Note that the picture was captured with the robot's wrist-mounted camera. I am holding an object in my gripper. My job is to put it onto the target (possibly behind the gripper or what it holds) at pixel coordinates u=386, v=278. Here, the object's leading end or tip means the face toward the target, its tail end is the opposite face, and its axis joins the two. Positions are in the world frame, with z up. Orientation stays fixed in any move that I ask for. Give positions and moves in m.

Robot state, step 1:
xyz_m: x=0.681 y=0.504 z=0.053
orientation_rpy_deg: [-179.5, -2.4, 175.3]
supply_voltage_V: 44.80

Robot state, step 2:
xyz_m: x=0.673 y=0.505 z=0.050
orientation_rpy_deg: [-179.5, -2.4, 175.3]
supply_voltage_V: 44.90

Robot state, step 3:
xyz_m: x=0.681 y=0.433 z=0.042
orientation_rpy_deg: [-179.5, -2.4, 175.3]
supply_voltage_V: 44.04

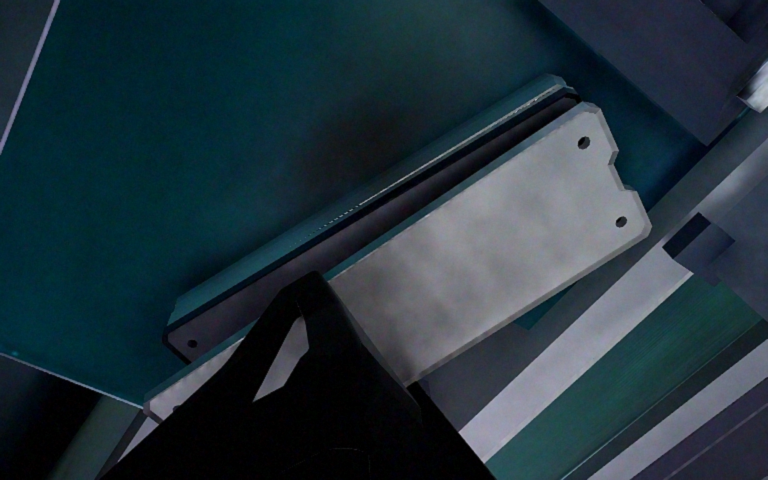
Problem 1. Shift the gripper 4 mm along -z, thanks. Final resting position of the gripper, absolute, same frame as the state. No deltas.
x=0.681 y=0.433 z=0.038
